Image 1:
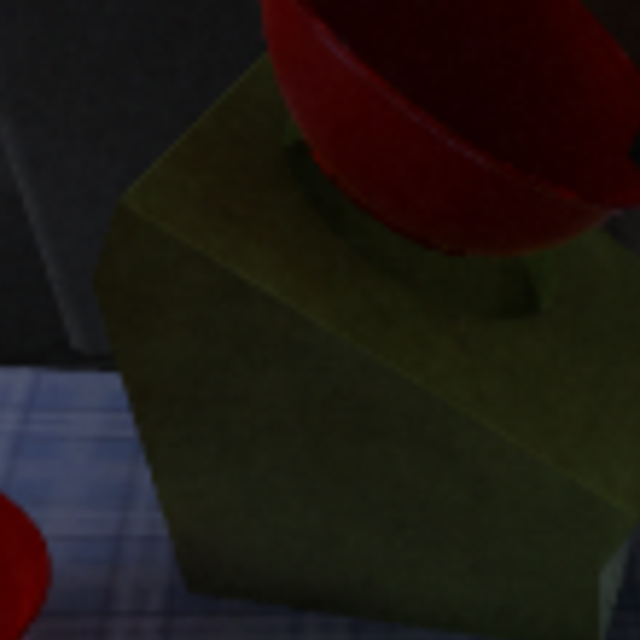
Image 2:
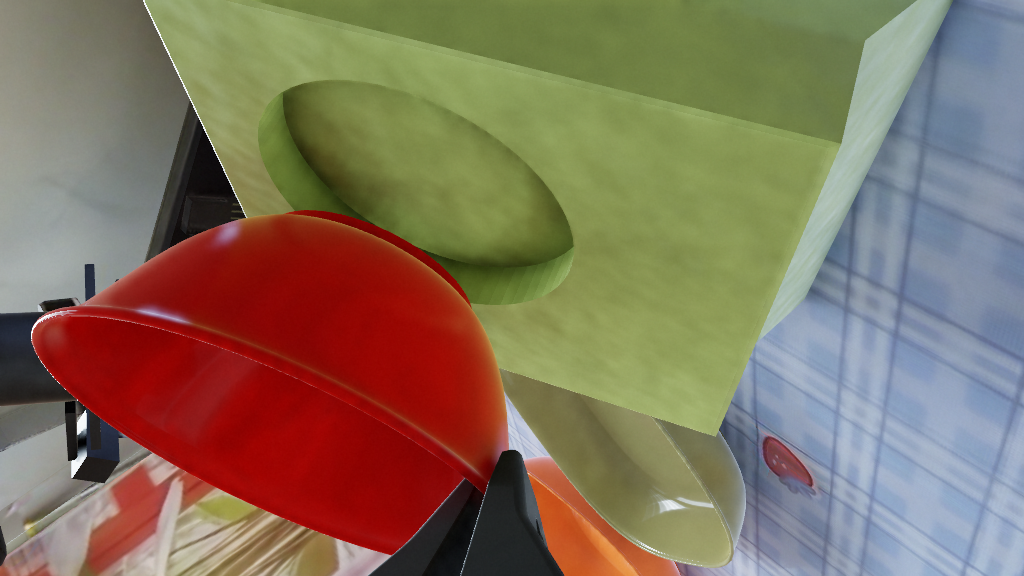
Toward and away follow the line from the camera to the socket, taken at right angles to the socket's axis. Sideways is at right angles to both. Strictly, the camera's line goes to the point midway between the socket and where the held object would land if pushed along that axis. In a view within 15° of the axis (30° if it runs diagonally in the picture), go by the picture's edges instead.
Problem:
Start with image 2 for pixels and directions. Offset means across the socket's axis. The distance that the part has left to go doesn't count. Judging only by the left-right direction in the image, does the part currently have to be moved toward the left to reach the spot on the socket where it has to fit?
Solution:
No
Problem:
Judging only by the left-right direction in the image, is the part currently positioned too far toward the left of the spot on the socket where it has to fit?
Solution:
Yes
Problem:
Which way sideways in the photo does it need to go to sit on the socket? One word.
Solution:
right
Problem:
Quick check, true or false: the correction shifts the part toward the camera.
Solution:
True
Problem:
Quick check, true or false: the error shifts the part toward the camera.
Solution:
False
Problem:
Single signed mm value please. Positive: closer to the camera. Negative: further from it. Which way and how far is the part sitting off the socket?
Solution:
-17.1
